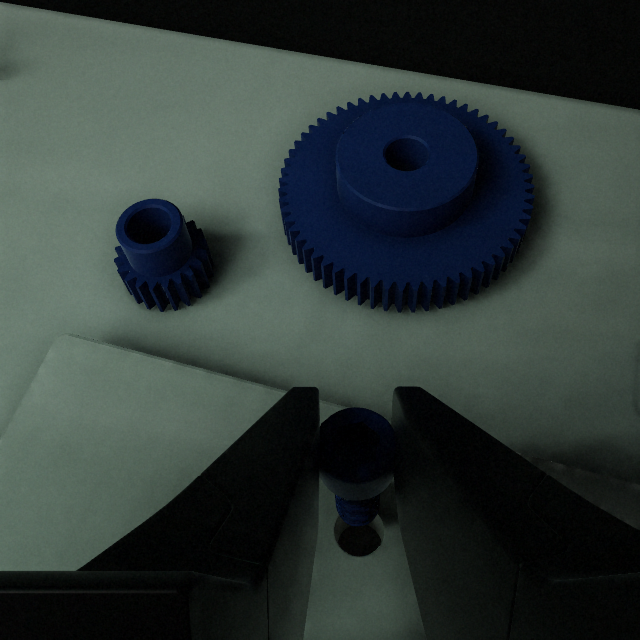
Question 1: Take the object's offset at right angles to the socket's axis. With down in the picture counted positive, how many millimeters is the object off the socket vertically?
-3.7 mm
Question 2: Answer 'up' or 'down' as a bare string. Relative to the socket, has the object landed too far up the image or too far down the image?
up
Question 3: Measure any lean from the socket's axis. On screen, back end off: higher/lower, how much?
Higher, 4°
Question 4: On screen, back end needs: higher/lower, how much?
Lower, 4°
